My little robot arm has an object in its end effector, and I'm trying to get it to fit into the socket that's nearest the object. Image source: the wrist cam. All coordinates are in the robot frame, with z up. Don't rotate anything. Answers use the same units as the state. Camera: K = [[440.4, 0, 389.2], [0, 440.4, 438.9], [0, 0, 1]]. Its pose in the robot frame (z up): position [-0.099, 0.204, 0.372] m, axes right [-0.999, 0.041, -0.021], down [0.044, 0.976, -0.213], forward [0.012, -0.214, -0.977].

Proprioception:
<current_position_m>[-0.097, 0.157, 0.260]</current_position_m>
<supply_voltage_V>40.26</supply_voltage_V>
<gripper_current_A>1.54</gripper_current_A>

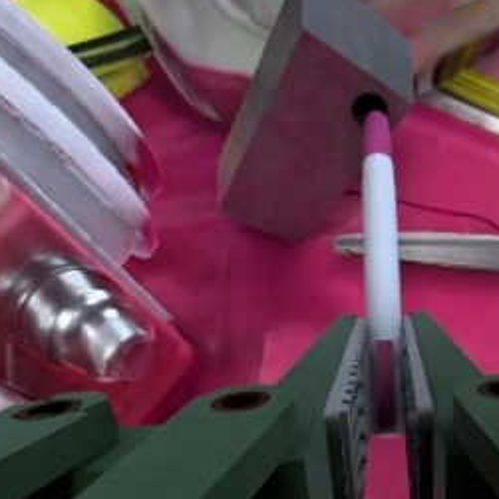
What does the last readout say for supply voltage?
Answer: 40.26 V
